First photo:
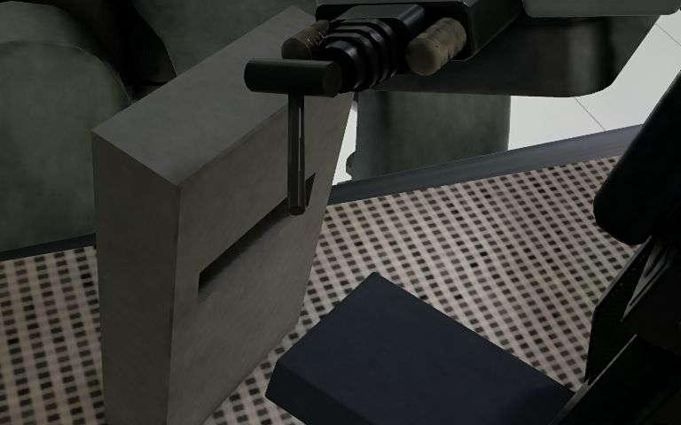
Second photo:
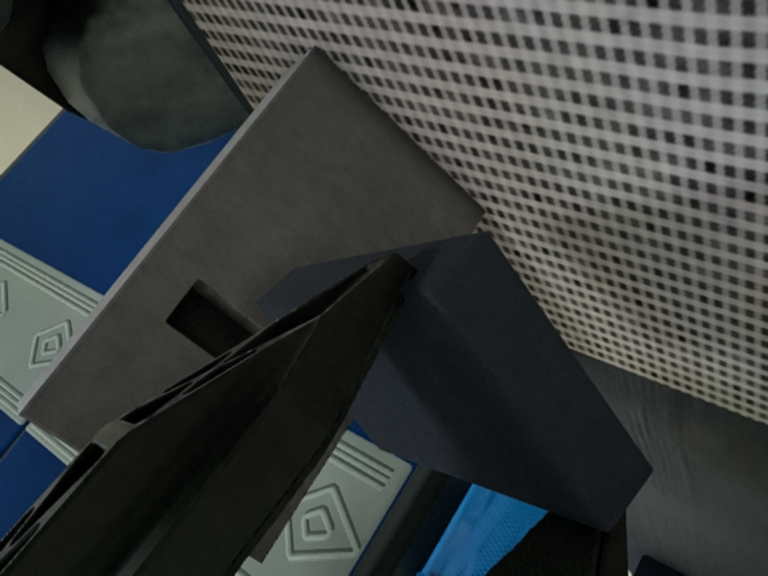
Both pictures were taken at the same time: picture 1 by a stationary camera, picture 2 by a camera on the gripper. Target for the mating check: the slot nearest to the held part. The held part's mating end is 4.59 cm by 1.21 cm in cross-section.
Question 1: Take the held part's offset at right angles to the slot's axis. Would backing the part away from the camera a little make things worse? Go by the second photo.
Yes
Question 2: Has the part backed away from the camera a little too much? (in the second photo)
Yes
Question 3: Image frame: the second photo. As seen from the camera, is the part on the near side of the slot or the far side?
far
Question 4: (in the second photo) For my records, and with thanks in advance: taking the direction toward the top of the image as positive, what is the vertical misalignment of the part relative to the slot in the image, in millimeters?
+1.8 mm
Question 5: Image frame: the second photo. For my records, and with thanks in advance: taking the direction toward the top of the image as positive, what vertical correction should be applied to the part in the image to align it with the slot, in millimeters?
-1.8 mm
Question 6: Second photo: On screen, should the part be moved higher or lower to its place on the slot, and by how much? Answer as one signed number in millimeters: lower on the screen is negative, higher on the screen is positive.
-1.8 mm
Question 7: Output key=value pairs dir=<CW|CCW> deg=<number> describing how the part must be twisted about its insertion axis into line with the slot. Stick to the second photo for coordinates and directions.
dir=CCW deg=12
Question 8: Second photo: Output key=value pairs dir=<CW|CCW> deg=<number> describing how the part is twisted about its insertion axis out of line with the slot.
dir=CW deg=12
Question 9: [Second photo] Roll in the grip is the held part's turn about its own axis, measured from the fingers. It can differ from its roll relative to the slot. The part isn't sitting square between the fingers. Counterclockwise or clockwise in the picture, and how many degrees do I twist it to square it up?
Counterclockwise, 6°
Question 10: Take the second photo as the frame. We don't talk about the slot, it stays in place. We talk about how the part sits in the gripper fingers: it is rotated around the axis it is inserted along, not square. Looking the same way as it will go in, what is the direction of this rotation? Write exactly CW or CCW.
CW
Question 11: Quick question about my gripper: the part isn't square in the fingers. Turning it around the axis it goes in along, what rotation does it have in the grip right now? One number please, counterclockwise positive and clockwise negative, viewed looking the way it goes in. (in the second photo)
-6°
